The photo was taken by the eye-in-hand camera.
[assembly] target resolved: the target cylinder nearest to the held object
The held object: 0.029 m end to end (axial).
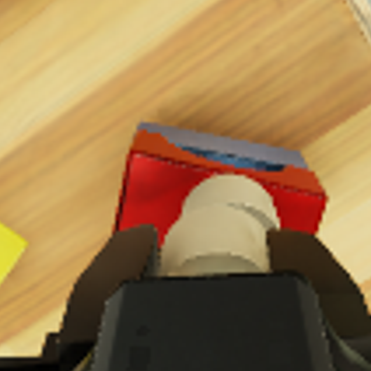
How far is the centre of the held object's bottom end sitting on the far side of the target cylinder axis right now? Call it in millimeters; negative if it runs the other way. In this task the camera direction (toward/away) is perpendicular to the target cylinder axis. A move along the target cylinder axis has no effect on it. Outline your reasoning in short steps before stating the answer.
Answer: Leading end at (217, 258), target cylinder at (231, 255)
Gap along the axis ≈ 6.8 mm
Pushed straight on, it lands at (217, 248)
Its miss has a component of 7.6 px closer to the camera
Scale that way ≈ 3.6 px/mm
Offset = 7.6 / 3.6 = 2.1 mm
Answer: -2.1
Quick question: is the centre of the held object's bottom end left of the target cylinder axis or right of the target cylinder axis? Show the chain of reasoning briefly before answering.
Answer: Leading end at (217, 258), target cylinder at (231, 255)
Gap along the axis ≈ 6.8 mm
Pushed straight on, it lands at (217, 248)
Its miss has a component of 13.9 px left
Scale that way ≈ 3.85 px/mm
Offset = 13.9 / 3.85 = 3.6 mm
Answer: left
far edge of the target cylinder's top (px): (234, 304)
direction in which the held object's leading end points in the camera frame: [-0.02, -0.43, 0.90]
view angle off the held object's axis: 24 deg
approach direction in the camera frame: [-0.03, -0.40, 0.92]
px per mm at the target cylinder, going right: 3.8
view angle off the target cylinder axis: 21 deg
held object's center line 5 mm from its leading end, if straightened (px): (218, 265)
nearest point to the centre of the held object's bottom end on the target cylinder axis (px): (232, 265)
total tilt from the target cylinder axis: 2 deg
